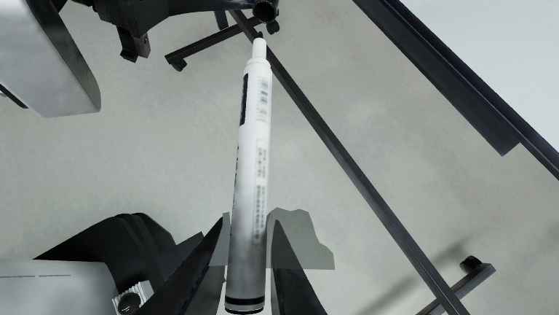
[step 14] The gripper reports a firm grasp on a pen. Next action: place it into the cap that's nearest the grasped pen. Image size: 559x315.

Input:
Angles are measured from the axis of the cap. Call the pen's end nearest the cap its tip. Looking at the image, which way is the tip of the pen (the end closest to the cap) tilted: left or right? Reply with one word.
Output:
left
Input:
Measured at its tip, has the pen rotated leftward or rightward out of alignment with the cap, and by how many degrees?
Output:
Leftward, 9°
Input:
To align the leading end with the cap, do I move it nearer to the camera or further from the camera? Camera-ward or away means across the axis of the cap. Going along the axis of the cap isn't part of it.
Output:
nearer
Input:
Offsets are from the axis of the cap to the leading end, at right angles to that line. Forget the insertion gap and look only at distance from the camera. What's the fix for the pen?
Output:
Move it toward the camera.
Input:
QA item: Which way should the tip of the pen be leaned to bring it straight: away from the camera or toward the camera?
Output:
The tip should be leaned 3° away from the camera.
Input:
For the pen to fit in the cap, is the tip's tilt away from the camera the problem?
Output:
No
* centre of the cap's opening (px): (264, 12)
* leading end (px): (260, 31)
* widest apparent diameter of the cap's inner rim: 21 px
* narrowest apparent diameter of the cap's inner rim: 18 px
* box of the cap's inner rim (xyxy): [254, 2, 274, 21]
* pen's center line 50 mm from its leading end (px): (255, 111)
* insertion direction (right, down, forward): [0.15, -0.91, 0.39]
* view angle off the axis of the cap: 37 degrees
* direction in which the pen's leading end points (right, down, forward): [0.02, -0.95, 0.30]
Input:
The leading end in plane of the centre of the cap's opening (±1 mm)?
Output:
no
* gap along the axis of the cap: 13.6 mm
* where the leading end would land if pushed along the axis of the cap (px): (264, 15)
